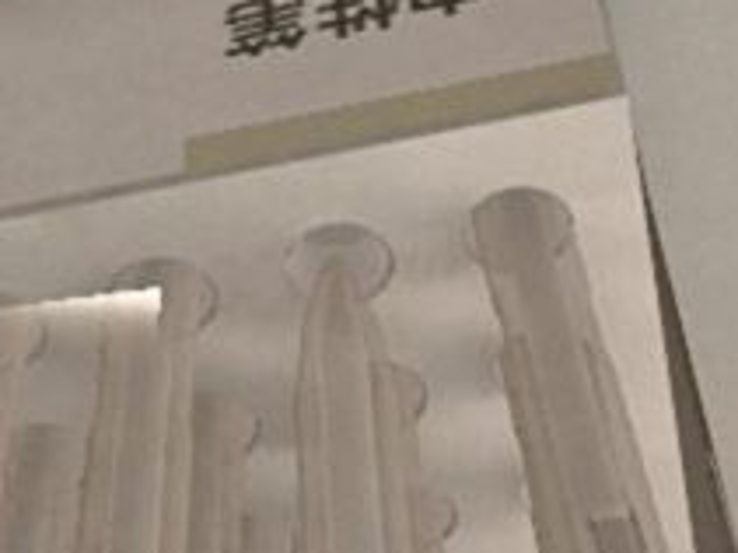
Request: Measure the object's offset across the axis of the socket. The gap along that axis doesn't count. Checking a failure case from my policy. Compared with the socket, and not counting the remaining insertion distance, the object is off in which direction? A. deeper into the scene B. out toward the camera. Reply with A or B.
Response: B

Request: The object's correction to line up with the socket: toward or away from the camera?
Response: Away

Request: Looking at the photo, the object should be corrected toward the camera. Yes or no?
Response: No
